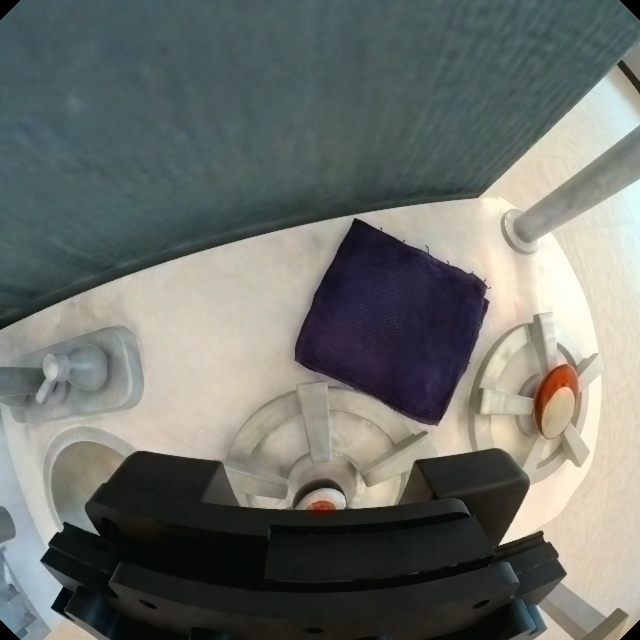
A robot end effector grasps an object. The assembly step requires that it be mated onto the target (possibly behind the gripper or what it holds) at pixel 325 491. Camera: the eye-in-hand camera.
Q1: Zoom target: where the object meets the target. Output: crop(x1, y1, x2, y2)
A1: crop(260, 430, 410, 580)
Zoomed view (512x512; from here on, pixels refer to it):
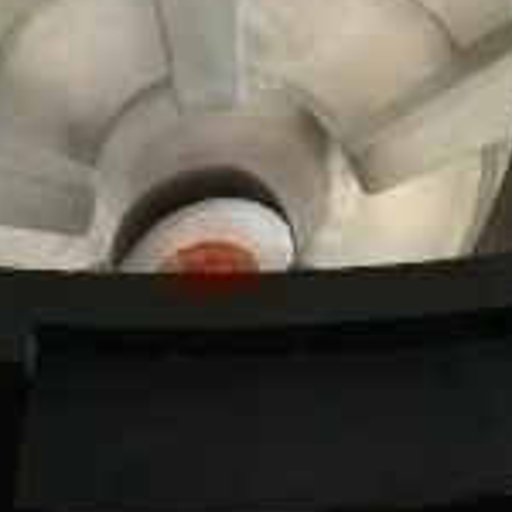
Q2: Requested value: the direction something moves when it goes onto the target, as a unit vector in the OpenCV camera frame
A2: [-0.04, 0.13, 0.99]
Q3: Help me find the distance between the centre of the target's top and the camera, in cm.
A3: 19.5 cm
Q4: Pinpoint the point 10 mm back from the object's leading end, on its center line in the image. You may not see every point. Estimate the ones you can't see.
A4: (201,266)
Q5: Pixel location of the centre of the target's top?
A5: (224,209)
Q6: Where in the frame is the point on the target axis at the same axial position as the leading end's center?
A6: (228,233)
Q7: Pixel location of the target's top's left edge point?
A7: (126,217)
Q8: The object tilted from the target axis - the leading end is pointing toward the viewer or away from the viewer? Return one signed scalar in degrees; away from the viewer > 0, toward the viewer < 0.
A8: +9
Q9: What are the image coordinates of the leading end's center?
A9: (195,249)
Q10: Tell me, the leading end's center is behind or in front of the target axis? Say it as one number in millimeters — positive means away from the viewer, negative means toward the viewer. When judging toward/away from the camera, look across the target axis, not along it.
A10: +3
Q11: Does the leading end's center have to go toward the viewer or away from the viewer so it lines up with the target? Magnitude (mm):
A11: 3 mm toward
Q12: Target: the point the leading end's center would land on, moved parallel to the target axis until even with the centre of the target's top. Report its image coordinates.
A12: (194,224)
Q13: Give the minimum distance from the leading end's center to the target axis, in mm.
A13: 6
